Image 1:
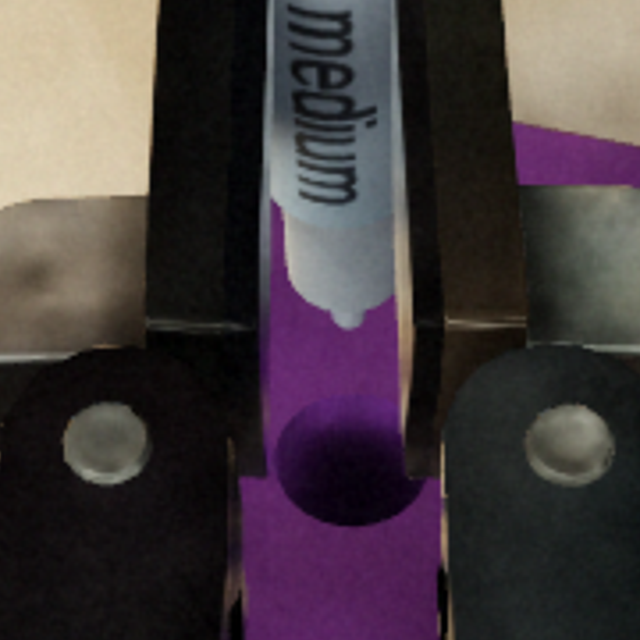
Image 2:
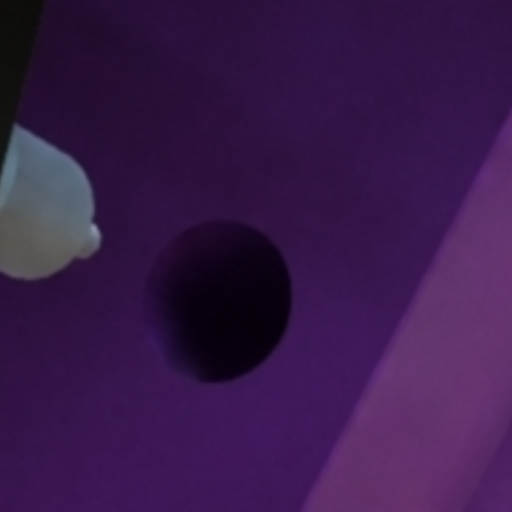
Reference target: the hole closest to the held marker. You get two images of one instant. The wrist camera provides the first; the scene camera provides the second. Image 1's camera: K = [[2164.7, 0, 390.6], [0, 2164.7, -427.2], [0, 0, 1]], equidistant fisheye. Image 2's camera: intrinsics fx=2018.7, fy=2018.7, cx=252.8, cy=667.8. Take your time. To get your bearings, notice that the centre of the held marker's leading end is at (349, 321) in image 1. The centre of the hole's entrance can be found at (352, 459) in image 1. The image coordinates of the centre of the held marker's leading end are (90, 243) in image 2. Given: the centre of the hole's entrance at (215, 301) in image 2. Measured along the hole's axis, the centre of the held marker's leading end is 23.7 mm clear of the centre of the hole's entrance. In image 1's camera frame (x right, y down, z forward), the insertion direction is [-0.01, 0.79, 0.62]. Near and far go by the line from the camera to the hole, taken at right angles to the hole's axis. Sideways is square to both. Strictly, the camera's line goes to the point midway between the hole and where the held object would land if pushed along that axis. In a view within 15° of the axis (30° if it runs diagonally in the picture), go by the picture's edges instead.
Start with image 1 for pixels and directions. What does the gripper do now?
It's lined up and straight, so push it straight in.
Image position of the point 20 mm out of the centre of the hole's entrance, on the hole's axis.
(350, 345)
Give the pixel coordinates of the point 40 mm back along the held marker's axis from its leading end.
(337, 13)
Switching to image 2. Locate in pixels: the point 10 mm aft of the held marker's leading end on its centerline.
(27, 210)
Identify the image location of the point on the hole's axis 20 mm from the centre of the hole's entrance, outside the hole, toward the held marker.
(111, 252)
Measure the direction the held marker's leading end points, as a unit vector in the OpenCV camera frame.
[0.36, 0.03, 0.93]
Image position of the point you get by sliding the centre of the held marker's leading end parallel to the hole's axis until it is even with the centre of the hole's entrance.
(216, 302)
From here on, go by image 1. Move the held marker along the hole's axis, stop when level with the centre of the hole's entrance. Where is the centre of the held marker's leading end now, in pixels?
(351, 458)
